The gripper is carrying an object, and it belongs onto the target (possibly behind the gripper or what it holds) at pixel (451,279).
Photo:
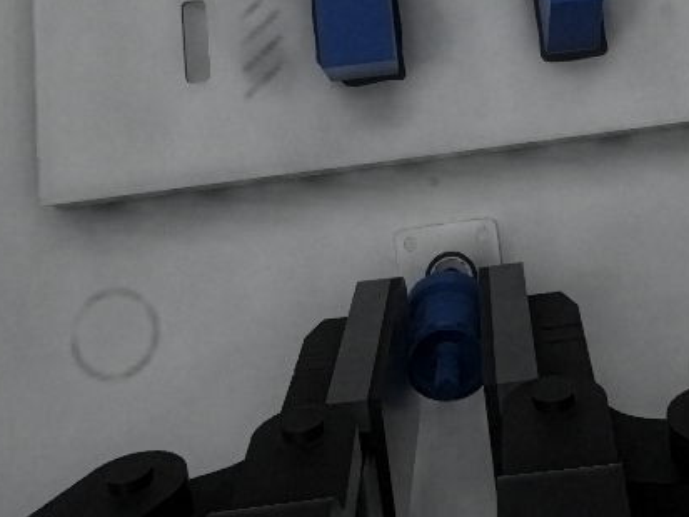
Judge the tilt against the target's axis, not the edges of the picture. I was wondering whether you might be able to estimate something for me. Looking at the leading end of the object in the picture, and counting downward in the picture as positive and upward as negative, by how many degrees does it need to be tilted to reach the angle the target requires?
+26°
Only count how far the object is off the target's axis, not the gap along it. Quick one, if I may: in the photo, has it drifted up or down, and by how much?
Down, 4.4 mm
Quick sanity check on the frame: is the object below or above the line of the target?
Below
